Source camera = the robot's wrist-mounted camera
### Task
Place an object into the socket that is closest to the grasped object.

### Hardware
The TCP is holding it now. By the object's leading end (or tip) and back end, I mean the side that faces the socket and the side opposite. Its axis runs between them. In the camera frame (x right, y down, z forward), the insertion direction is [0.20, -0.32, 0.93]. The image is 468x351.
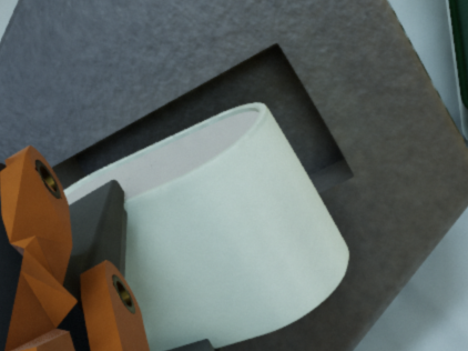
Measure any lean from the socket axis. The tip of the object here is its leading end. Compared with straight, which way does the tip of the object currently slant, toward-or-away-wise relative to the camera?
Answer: Toward the camera

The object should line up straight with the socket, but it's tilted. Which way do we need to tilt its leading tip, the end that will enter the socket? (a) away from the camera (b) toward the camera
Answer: a

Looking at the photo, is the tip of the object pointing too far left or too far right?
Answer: It's pointing too far right.

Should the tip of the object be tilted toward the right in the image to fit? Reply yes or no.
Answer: no

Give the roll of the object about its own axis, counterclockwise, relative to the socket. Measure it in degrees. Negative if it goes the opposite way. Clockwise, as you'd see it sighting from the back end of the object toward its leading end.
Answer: -1

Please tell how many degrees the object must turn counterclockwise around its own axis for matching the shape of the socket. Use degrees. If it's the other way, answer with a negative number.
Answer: 1

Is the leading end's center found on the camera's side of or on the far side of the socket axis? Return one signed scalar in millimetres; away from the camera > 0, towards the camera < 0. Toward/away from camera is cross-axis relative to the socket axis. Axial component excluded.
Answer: 5.2

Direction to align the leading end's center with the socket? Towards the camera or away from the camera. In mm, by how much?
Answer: towards, 5.2 mm
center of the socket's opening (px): (196, 172)
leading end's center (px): (197, 204)
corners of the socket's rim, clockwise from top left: (50, 168), (278, 41), (356, 177), (127, 284)
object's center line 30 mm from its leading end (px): (162, 264)
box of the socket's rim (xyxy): [50, 41, 356, 284]
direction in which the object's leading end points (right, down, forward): [0.32, -0.40, 0.86]
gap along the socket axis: 8.2 mm
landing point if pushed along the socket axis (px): (201, 192)
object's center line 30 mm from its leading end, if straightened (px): (177, 256)
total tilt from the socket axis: 9°
